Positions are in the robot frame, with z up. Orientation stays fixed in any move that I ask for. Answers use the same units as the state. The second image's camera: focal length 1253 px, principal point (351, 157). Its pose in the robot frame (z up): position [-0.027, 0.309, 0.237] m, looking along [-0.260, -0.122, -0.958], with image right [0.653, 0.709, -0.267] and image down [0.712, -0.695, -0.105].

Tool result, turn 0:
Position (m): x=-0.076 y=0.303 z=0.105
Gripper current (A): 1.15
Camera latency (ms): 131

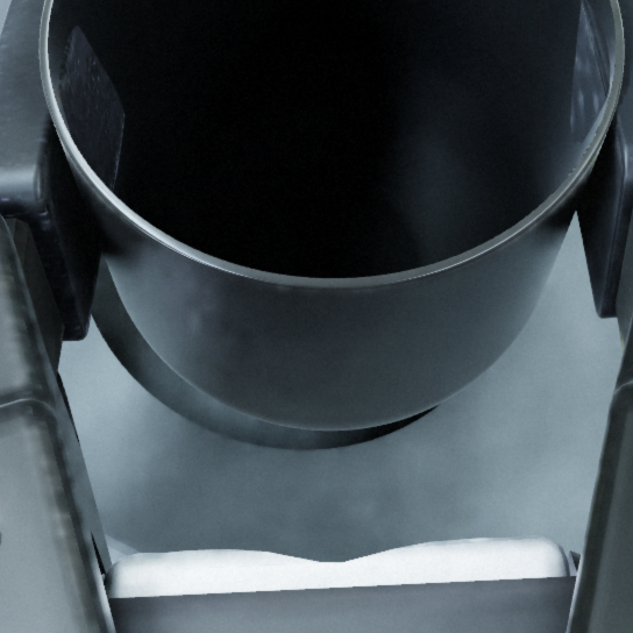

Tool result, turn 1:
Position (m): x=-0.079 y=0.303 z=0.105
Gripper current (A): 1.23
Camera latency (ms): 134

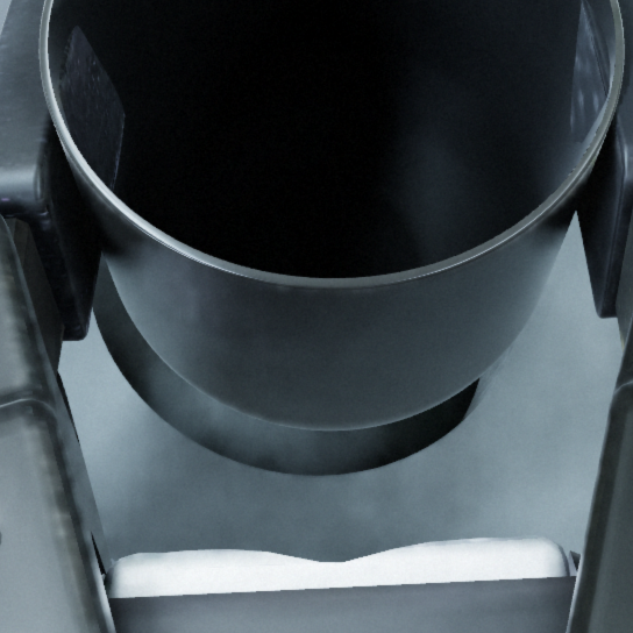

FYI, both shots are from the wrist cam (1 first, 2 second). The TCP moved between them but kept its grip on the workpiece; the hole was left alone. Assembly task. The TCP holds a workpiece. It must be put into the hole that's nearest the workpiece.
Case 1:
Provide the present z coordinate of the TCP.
0.105 m

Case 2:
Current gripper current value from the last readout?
1.23 A
